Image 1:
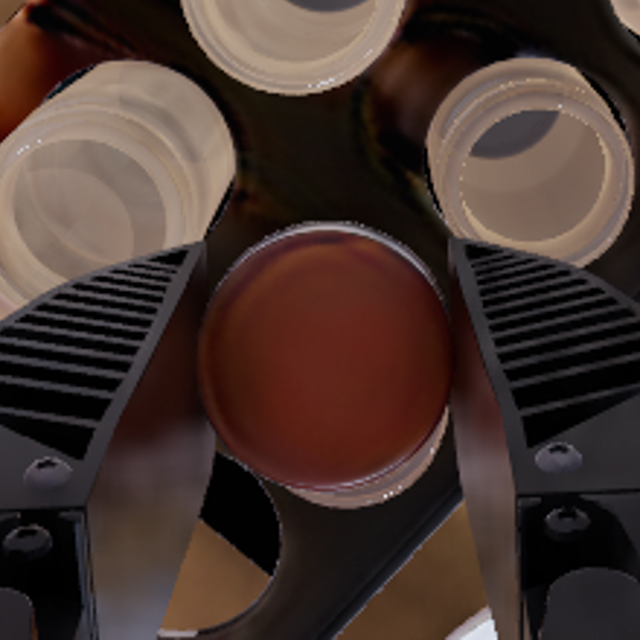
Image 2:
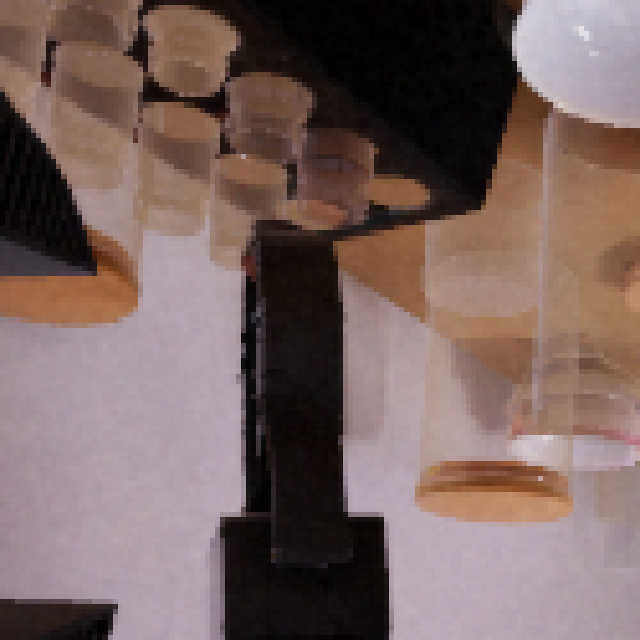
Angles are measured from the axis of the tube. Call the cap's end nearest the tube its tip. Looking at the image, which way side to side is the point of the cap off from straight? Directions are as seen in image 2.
Right
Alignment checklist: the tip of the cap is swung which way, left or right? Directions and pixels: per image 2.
right
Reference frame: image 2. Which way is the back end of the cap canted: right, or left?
It's canted left.
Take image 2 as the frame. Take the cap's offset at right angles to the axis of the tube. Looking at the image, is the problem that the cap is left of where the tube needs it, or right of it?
It's left of it.
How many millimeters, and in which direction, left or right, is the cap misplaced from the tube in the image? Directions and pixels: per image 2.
14 mm, left
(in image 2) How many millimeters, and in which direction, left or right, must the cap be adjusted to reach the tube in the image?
14 mm, right
